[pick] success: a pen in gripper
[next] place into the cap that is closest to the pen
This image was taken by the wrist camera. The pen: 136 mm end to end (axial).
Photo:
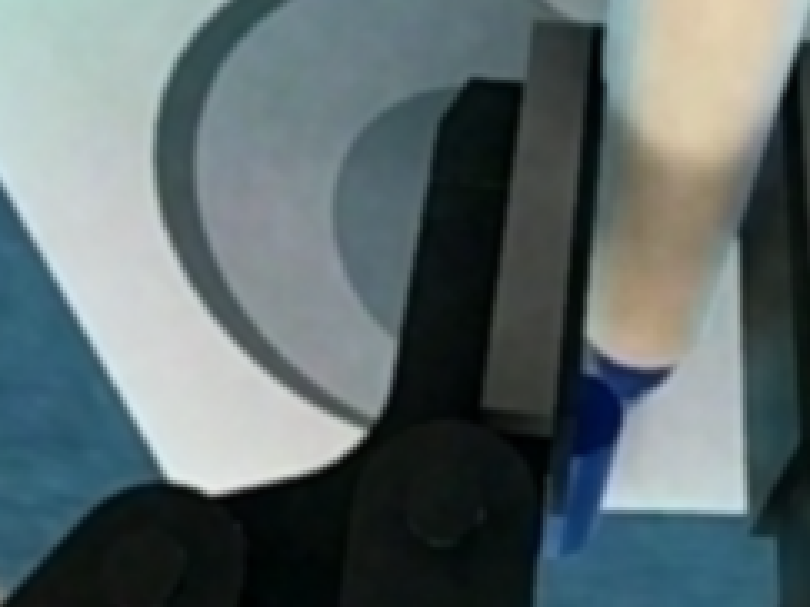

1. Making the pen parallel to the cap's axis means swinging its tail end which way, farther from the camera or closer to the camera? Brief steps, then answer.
Leading end at x=627, y=385
50 mm back along its center line: x=671, y=176
If it were straight, that would be at x=691, y=95
The difference has a component of 74.8 px closer to the camera
At about 7.07 px/mm, that's 74.8 / 7.07 = 10.6 mm
Its tail end leans asin(10.6 / 50) = 12° that way, so its leading end points farther from the camera
Answer: Farther

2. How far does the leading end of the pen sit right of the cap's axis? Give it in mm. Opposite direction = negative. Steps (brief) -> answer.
Leading end at x=627, y=385, cap at x=573, y=411
Gap along the axis ≈ 13.0 mm
Pushed straight in, it lands at x=615, y=441
Its miss has a component of 47.3 px right
Scale that way ≈ 7.36 px/mm
Offset = 47.3 / 7.36 = 6.4 mm
Answer: 6.4

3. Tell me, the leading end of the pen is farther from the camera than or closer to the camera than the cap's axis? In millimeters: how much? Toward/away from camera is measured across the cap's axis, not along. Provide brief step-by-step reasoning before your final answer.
Leading end at x=627, y=385, cap at x=573, y=411
Gap along the axis ≈ 13.0 mm
Pushed straight in, it lands at x=615, y=441
Its miss has a component of 20.0 px closer to the camera
Scale that way ≈ 6.26 px/mm
Offset = 20.0 / 6.26 = 3.2 mm
Answer: 3.2 mm closer

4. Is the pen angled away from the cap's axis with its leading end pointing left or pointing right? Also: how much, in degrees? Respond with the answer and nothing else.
1° right
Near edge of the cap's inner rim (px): x=564, y=452
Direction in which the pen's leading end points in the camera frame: [0.00, 0.55, 0.83]
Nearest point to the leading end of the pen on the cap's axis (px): x=582, y=355
